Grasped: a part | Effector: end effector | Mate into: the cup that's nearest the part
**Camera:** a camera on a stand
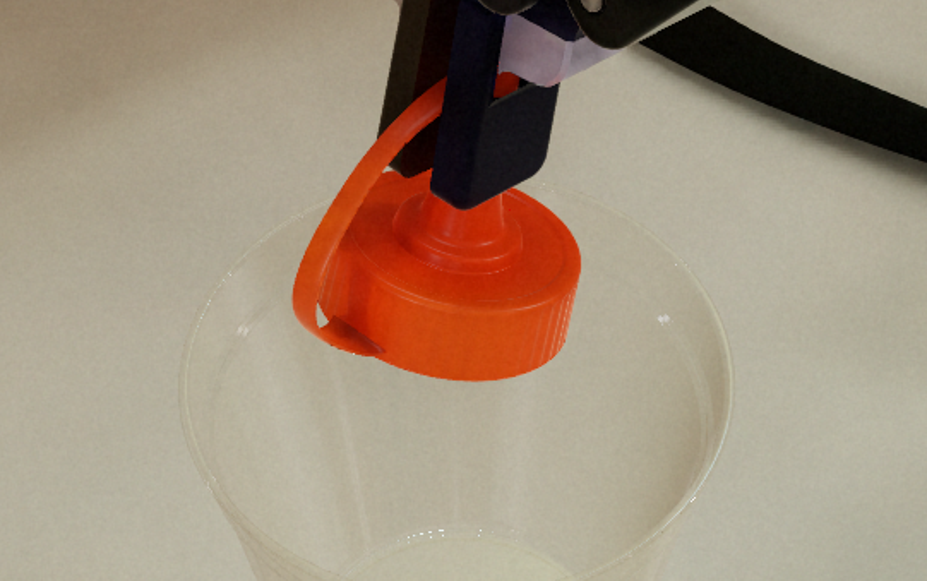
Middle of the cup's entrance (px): (456, 375)
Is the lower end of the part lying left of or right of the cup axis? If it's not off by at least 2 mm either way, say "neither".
Left
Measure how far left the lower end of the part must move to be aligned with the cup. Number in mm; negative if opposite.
-3
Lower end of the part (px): (437, 306)
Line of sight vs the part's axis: 56°
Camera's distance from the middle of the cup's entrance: 62.6 cm
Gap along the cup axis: 23 mm
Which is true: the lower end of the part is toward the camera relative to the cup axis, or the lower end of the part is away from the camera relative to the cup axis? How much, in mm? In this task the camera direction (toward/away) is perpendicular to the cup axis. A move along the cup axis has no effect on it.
Toward, 5 mm
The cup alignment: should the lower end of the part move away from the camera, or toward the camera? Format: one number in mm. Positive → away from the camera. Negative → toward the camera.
5
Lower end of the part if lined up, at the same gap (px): (455, 284)
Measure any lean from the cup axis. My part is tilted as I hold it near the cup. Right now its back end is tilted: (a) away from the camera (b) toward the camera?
a
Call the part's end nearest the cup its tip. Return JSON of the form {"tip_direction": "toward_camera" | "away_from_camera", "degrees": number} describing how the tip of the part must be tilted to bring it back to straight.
{"tip_direction": "away_from_camera", "degrees": 16}
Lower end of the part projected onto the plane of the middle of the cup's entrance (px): (438, 398)
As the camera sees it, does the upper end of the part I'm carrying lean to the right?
Yes
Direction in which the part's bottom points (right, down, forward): [-0.18, 0.85, 0.49]
